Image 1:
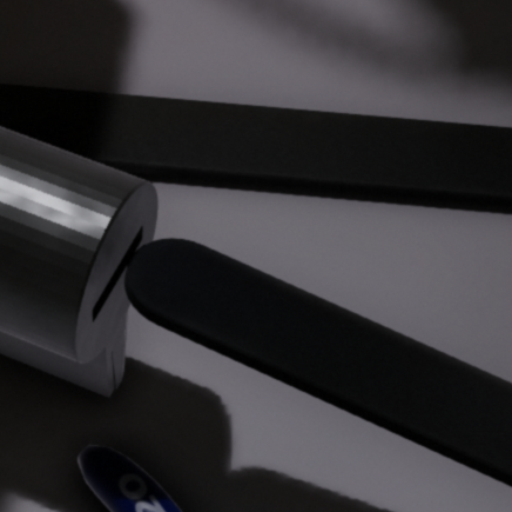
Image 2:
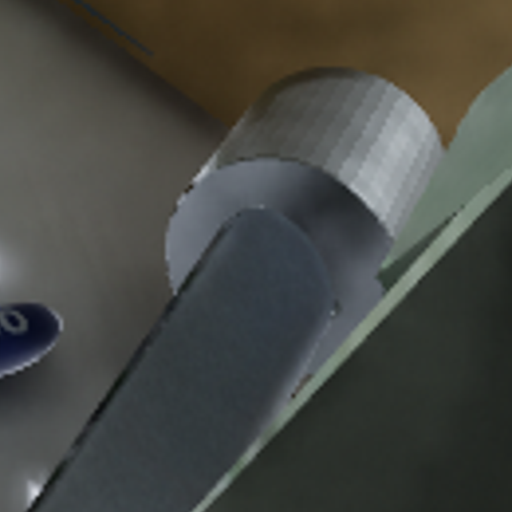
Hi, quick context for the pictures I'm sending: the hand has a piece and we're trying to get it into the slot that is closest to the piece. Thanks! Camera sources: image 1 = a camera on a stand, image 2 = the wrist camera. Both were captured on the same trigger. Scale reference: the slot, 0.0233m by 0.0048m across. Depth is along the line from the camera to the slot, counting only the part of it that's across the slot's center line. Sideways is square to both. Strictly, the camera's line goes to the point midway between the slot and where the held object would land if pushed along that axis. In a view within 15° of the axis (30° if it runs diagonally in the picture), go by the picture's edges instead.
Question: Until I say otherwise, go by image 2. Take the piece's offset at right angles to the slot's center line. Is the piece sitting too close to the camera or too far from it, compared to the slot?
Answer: Too close

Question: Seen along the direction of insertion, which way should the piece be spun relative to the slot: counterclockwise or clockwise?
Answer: It should be spun counterclockwise.

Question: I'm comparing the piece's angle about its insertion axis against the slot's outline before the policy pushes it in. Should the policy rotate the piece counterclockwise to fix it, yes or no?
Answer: Yes.

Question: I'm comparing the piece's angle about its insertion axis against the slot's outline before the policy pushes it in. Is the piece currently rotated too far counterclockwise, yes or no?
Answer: No.

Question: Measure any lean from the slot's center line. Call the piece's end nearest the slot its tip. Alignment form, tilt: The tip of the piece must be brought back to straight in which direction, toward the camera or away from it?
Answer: The tip must be brought back 7° away from the camera.
